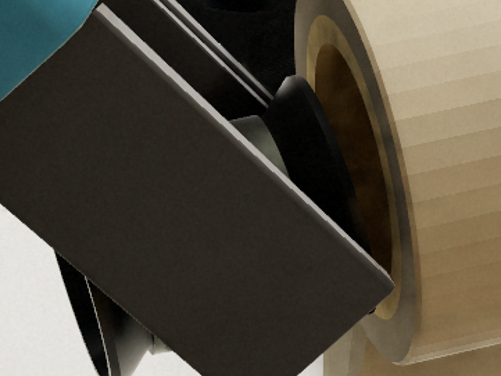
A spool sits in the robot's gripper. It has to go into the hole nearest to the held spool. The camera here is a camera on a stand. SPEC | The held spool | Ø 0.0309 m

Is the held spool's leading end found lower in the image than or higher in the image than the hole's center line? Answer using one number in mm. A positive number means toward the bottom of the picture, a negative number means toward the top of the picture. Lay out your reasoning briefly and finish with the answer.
Leading end at [333, 193], hole at [352, 167]
Gap along the axis ≈ 3.6 mm
Pushed straight in, it lands at [361, 187]
Its miss has a component of 21.7 px toward the bottom of the picture
Scale that way ≈ 8.05 px/mm
Offset = 21.7 / 8.05 = 2.7 mm
Answer: 2.7
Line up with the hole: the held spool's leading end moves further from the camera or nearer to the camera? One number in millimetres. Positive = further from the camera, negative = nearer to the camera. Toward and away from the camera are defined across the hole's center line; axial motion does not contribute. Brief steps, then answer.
Leading end at [333, 193], hole at [352, 167]
Gap along the axis ≈ 3.6 mm
Pushed straight in, it lands at [361, 187]
Its miss has a component of 4.2 px nearer to the camera
Scale that way ≈ 1.77 px/mm
Offset = 4.2 / 1.77 = 2.4 mm
Answer: 2.4
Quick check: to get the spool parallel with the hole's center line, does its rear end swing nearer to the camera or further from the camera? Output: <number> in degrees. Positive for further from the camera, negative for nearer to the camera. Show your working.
If it were straight, the spool would be seen about 78° from end-on
It's seen about 81° from end-on
Its rear end leans 81 - 78 = 3° further from the camera, so its leading end points nearer to the camera
Answer: -3
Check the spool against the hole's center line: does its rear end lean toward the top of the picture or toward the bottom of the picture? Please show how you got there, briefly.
Leading end at [333, 193]
30 mm back along its center line: [103, 266]
If it were straight, that would be at [99, 245]
The difference has a component of 21.6 px toward the bottom of the picture
At about 8.17 px/mm, that's 21.6 / 8.17 = 2.6 mm
Its rear end leans asin(2.6 / 30) = 5° that way, so its leading end points toward the top of the picture
Answer: down
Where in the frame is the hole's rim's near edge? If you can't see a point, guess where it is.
[380, 160]
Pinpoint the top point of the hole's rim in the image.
[325, 43]
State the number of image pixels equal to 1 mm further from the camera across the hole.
1.8
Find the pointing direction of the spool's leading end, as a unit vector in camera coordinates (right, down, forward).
[0.95, -0.29, 0.14]
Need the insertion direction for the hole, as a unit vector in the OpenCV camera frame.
[0.96, -0.20, 0.19]
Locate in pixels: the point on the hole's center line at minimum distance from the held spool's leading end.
[325, 173]
